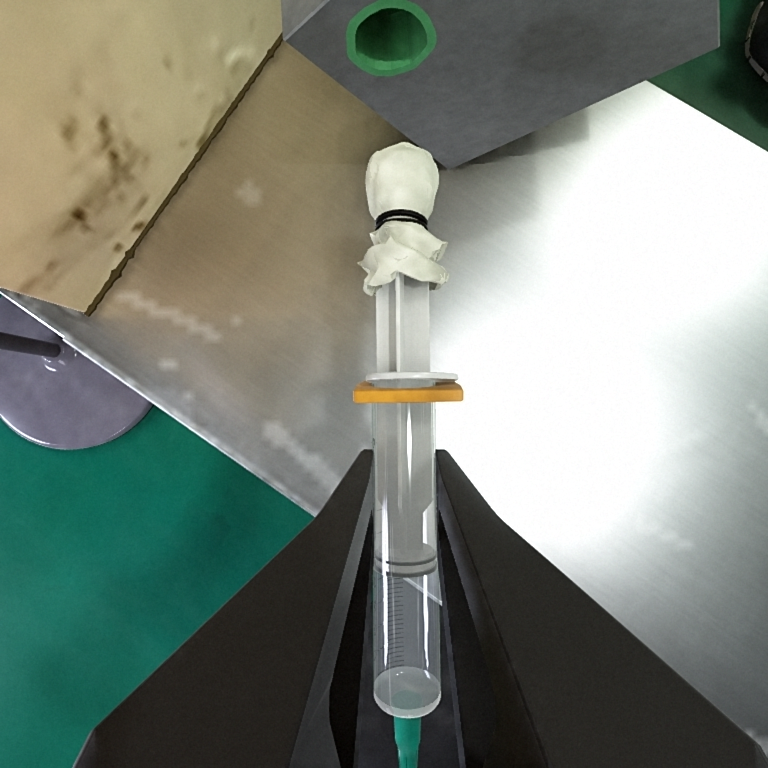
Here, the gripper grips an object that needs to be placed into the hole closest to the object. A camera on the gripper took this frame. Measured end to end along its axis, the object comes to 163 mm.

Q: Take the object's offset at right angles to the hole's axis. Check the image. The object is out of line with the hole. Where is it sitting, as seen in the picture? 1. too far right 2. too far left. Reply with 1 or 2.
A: 1

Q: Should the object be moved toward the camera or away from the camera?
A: away from the camera

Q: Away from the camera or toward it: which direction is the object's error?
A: Toward the camera.

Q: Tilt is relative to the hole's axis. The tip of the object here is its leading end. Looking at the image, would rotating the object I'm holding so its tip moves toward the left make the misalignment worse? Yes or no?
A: No
